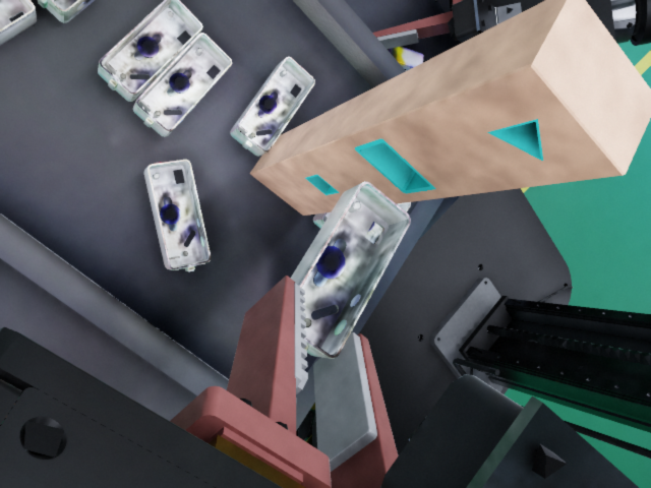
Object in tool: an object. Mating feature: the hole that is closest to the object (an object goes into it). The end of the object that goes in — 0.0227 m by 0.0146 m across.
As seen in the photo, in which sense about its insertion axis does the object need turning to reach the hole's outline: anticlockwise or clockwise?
clockwise

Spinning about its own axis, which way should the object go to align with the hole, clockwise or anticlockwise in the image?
It should go clockwise.

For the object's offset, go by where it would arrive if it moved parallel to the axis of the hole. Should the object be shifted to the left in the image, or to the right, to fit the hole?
It should be shifted to the left.

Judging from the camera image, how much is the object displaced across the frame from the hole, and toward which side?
2 mm toward the right

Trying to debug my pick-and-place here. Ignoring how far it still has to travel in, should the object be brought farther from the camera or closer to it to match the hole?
Farther

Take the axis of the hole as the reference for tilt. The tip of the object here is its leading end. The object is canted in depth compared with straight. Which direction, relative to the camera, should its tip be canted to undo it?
Toward the camera

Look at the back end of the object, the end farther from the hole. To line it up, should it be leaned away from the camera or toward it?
Away

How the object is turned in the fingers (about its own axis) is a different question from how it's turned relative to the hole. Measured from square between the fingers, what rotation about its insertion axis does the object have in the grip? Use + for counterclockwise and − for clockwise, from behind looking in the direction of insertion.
7°

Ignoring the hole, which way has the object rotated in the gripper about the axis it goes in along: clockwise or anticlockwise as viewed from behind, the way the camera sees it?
anticlockwise
